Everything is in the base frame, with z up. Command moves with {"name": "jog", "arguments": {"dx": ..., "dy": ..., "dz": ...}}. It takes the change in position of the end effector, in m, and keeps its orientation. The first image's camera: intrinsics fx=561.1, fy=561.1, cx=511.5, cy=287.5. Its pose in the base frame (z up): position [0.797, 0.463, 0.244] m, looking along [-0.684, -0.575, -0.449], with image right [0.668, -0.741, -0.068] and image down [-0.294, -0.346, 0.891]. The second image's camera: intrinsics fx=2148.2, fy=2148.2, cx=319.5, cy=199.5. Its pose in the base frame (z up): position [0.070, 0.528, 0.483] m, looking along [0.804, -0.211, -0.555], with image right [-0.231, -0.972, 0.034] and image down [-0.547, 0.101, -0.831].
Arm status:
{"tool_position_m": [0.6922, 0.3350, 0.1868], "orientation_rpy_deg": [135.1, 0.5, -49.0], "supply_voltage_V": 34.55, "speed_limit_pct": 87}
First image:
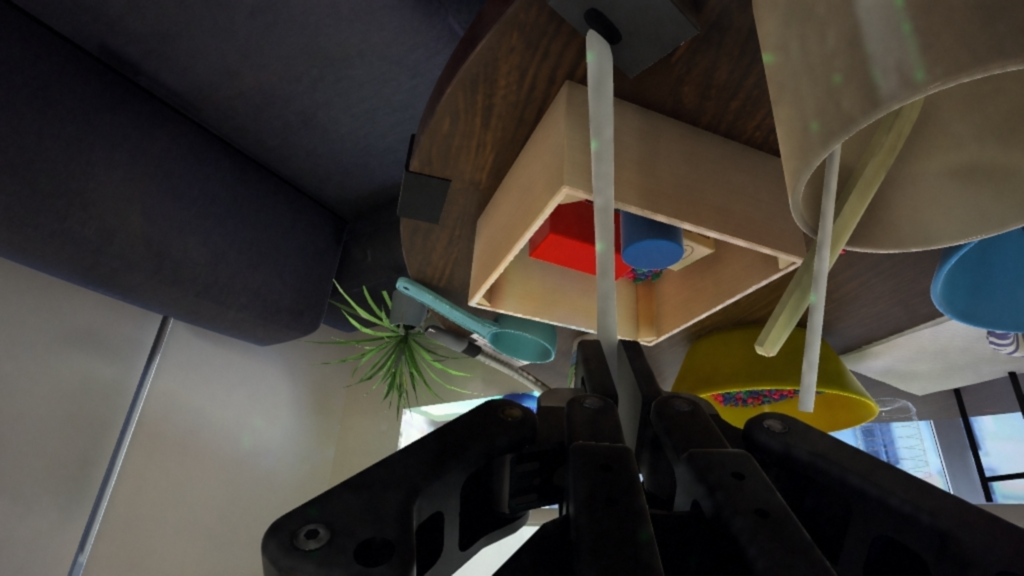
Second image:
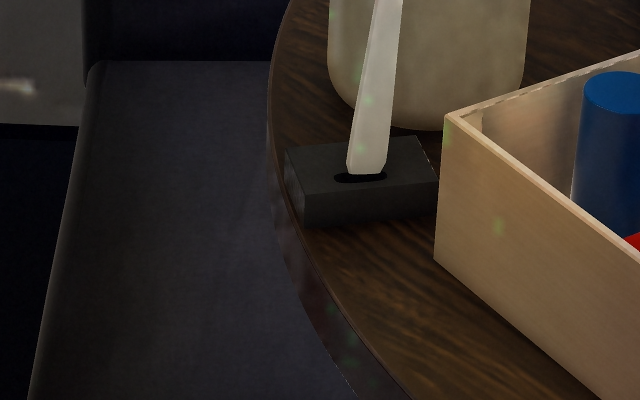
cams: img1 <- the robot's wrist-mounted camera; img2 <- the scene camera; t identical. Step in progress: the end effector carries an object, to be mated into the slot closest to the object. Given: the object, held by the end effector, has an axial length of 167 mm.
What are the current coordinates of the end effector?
[0.6922, 0.3350, 0.1868]

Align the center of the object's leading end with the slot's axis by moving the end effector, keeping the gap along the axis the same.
{"name": "jog", "arguments": {"dx": 0.0026, "dy": 0.0007, "dz": 0.0000}}
